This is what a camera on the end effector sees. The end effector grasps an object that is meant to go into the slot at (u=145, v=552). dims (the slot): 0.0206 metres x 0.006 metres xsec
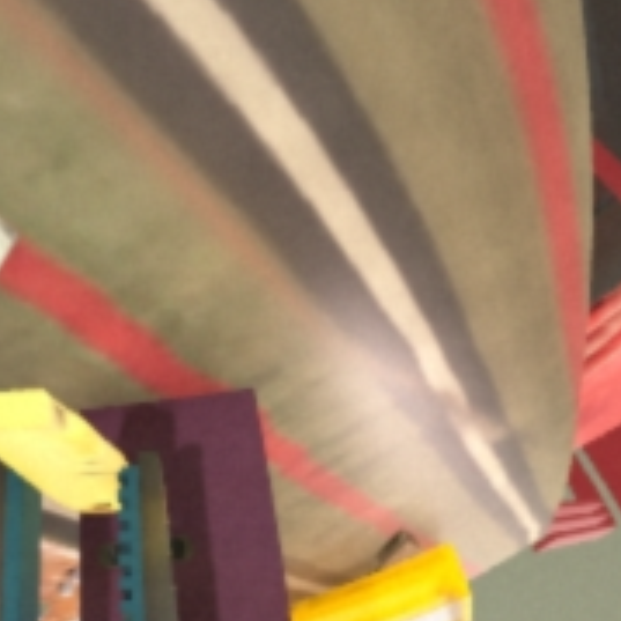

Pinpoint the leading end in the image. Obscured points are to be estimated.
(111,503)
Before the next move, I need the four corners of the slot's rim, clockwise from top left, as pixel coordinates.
(106,545), (183,537), (185,558), (107,565)
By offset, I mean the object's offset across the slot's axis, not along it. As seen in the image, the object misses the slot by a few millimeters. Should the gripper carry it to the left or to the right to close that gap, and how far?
To the right, 3.4 mm
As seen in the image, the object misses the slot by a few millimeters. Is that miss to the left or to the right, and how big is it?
To the left, 3.4 mm
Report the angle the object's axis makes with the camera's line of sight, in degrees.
11.9°
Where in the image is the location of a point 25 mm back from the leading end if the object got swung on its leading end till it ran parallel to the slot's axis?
(90,455)
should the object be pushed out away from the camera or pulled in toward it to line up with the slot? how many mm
pulled in toward the camera, 7.2 mm
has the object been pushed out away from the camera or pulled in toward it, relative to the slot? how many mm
pushed out away from the camera, 7.2 mm
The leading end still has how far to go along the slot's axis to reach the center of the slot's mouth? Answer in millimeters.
19.9 mm
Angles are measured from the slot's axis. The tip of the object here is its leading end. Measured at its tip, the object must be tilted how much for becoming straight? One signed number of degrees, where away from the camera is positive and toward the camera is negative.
-16.4°
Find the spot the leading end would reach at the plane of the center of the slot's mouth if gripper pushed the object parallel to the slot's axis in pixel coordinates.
(124,534)
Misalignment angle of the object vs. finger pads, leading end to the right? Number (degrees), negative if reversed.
+1.9
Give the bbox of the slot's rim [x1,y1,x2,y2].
[106, 537, 185, 565]
